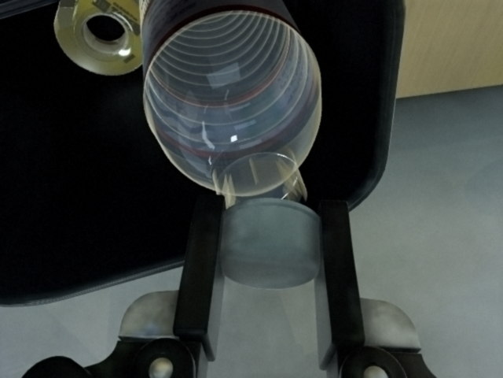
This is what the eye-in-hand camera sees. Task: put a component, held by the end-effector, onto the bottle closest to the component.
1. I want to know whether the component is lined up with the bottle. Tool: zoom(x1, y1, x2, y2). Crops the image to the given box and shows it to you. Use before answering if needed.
zoom(190, 160, 350, 320)
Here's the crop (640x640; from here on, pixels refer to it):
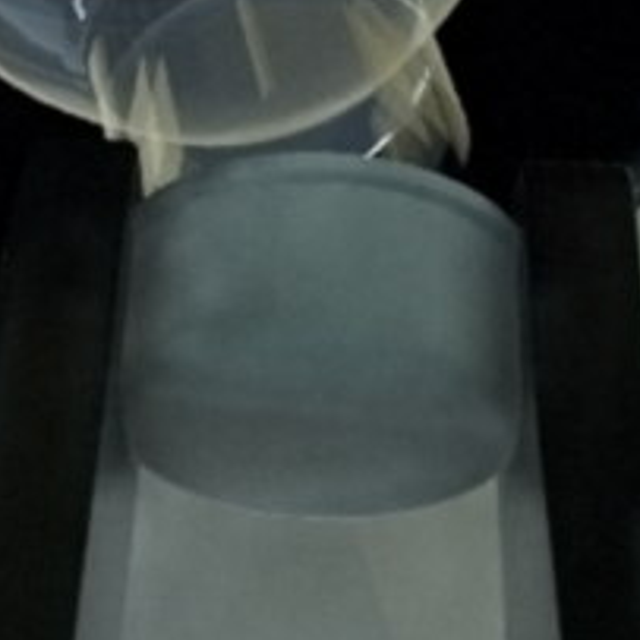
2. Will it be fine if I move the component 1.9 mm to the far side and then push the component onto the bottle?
No. That move goes the wrong way. Swing the component's tail end 15° right, pivoting on its leading end. Shift the component 1.9 mm to the near side. Then slide it straight on.
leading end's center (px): [320, 276]
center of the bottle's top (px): [297, 184]
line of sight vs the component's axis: 58°
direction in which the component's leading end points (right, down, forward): [0.06, -0.79, 0.61]
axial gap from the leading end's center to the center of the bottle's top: 6.6 mm
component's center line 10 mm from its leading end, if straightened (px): [356, 402]
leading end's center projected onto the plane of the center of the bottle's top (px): [298, 200]
